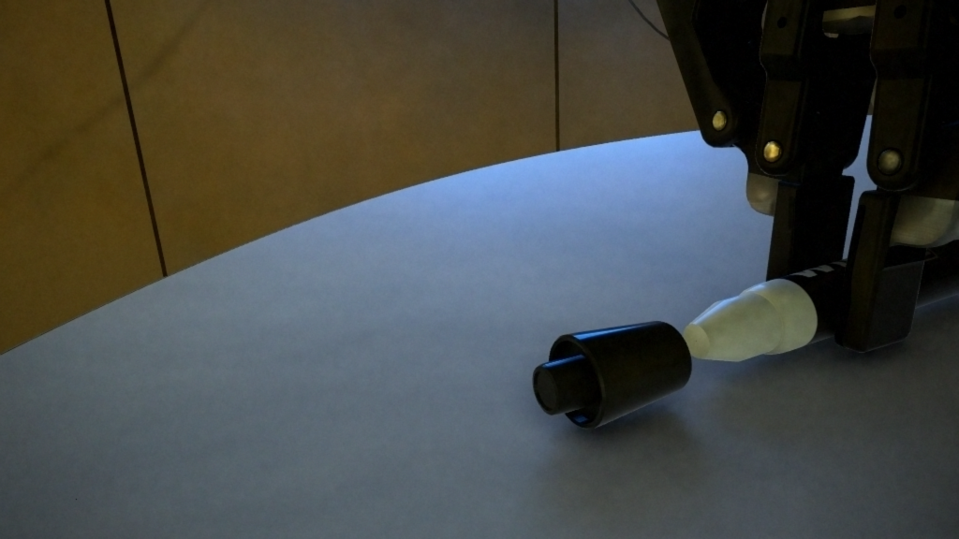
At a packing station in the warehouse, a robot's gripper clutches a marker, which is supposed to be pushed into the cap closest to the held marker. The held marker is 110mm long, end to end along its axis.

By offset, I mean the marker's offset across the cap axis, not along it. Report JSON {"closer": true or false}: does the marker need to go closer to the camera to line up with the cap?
{"closer": true}
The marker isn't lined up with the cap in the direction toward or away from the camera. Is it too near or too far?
Too far
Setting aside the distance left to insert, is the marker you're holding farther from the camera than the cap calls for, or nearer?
Farther
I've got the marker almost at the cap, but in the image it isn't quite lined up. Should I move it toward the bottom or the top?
bottom
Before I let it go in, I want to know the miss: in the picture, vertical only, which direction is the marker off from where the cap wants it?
Up
